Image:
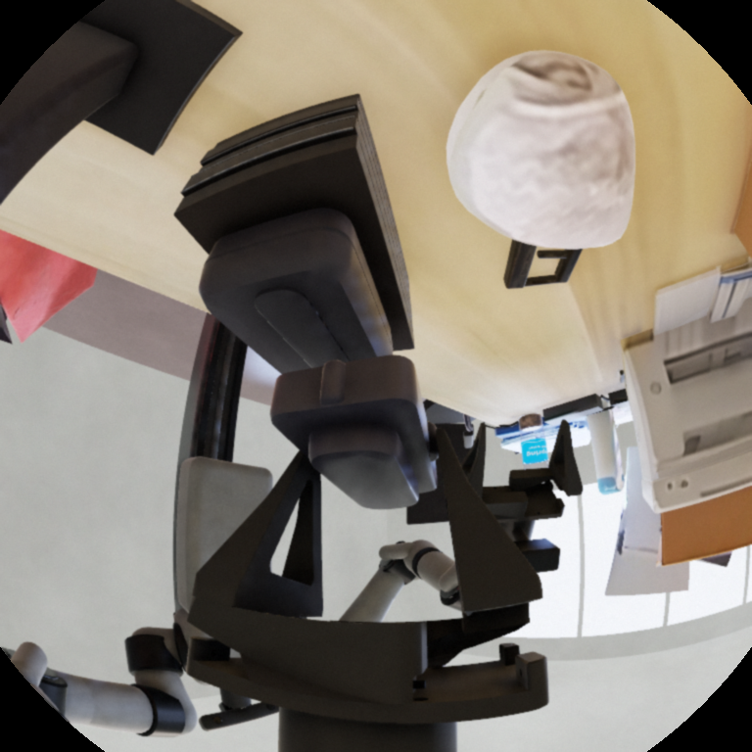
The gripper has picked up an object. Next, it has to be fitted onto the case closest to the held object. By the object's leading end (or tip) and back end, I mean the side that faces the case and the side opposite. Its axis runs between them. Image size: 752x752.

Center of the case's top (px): [317, 352]
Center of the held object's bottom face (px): [373, 433]
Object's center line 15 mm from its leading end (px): [373, 465]
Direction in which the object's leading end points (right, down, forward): [-0.02, -0.80, 0.60]
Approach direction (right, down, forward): [-0.01, -0.92, 0.39]
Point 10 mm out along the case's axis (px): [315, 370]
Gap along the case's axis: 41.0 mm
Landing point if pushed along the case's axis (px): [372, 351]

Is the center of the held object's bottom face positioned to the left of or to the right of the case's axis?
Right

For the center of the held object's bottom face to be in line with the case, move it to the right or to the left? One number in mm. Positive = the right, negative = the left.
-27.3

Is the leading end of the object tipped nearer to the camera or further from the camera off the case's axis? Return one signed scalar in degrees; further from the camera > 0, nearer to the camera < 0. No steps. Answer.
+14

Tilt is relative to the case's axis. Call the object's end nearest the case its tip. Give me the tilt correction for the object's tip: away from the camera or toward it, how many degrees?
Toward the camera, 14°
